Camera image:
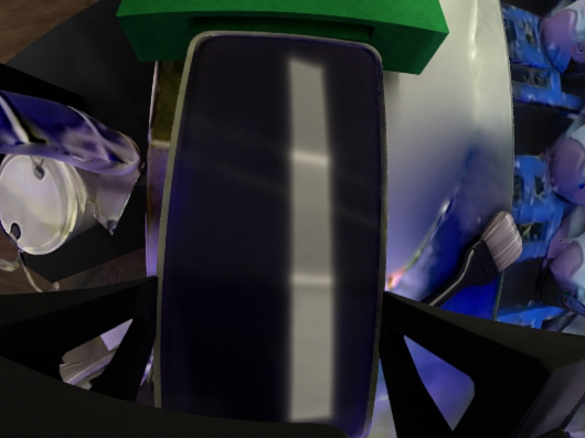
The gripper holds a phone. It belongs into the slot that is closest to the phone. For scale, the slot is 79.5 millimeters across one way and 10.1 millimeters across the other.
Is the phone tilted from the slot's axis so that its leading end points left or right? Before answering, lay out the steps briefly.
Leading end at (286, 38)
50 mm back along its center line: (278, 153)
If it were straight, that would be at (283, 149)
The difference has a component of 4.3 px left
At about 2.83 px/mm, that's 4.3 / 2.83 = 1.5 mm
Its tail end leans asin(1.5 / 50) = 2° that way, so its leading end points right
So: right
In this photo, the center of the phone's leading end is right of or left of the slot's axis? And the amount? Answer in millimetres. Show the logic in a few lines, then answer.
Leading end at (286, 38), slot at (280, 25)
Gap along the axis ≈ 5.5 mm
Pushed straight in, it lands at (287, 29)
Its miss has a component of 6.3 px right
Scale that way ≈ 2.37 px/mm
Offset = 6.3 / 2.37 = 2.7 mm
So: 2.7 mm right
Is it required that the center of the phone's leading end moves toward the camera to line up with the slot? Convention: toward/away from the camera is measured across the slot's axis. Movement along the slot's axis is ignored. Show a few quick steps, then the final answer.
Leading end at (286, 38), slot at (280, 25)
Gap along the axis ≈ 5.5 mm
Pushed straight in, it lands at (287, 29)
Its miss has a component of 3.4 px away from the camera
Scale that way ≈ 1.55 px/mm
Offset = 3.4 / 1.55 = 2.2 mm
So: yes
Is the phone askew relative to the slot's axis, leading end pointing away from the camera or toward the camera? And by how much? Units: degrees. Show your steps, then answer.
If it were straight, the phone would be seen about 49° from end-on
It's seen about 54° from end-on
Its tail end leans 54 - 49 = 5° away from the camera, so its leading end points toward the camera
So: 5° toward
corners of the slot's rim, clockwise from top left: (185, 17), (376, 26), (370, 41), (190, 32)
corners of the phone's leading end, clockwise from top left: (202, 28), (371, 42), (365, 53), (205, 41)
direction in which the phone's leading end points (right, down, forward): [0.06, -0.97, 0.22]
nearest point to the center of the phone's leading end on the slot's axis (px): (280, 35)
